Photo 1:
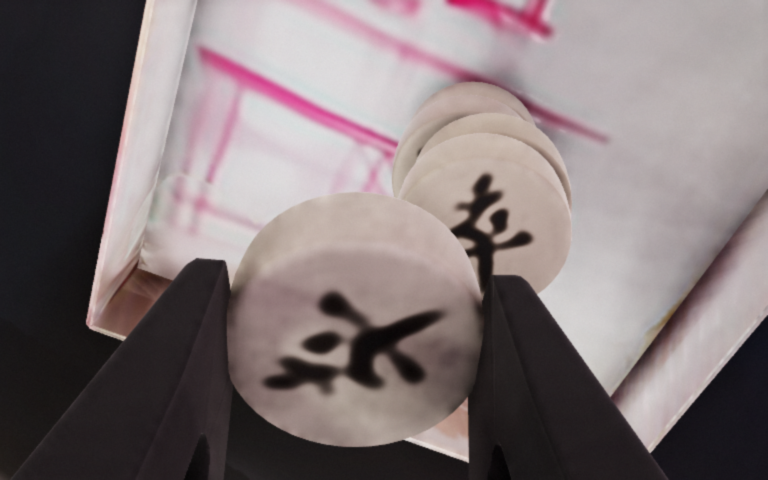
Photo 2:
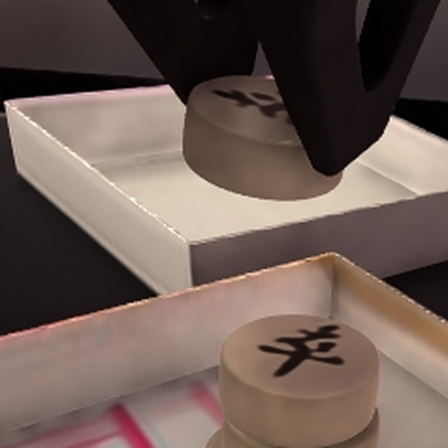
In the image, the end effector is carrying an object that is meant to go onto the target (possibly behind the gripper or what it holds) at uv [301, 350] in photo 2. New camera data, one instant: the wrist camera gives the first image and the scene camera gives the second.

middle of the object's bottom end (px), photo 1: (356, 294)
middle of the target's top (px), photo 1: (481, 241)
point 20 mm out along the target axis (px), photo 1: (484, 322)
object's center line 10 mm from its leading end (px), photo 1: (354, 353)
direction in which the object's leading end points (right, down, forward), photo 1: [-0.02, -0.51, 0.86]
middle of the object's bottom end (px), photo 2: (263, 165)
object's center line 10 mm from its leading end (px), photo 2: (271, 108)
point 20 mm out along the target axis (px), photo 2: (310, 240)
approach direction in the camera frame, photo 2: [-0.11, 0.89, 0.44]
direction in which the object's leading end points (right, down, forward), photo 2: [-0.21, 0.84, 0.49]
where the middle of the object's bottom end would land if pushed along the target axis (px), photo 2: (255, 306)
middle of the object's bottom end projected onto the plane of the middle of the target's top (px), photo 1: (381, 190)
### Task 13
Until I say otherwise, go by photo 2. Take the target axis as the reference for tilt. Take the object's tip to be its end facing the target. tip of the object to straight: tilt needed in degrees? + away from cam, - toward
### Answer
-4°
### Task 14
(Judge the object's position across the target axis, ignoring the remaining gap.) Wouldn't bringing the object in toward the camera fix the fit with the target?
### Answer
Yes
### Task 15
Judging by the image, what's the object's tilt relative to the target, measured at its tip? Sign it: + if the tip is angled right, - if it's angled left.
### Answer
-5°
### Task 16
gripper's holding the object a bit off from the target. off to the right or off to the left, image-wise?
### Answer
to the left
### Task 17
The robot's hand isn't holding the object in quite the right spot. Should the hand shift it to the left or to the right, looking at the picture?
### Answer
It should shift it to the right.
